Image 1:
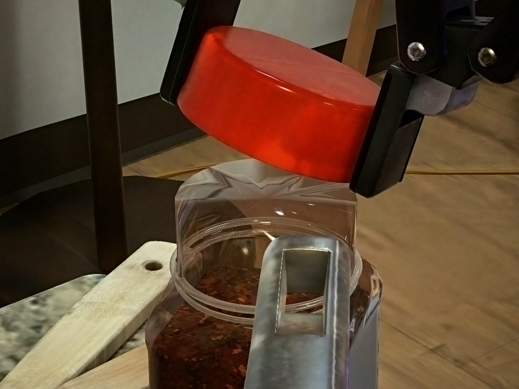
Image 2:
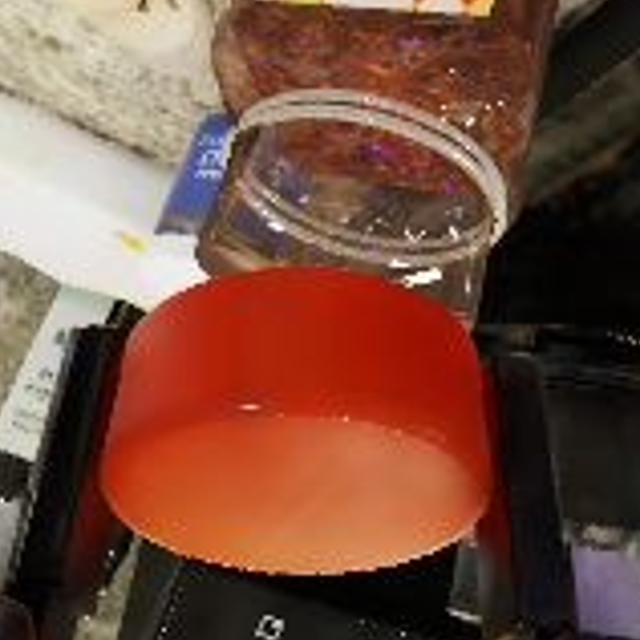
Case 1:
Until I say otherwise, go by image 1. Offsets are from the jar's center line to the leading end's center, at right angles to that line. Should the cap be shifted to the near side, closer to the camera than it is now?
Yes

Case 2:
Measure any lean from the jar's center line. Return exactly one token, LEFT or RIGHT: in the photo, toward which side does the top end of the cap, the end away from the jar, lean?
RIGHT

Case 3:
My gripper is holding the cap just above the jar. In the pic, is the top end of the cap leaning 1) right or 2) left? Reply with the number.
1

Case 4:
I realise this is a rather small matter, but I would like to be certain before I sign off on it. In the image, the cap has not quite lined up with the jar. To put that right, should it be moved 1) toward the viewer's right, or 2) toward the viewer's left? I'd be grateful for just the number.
2

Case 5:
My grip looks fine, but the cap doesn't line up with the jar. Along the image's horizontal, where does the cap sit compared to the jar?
To the right of it.

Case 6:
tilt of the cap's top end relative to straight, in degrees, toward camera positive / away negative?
-10°
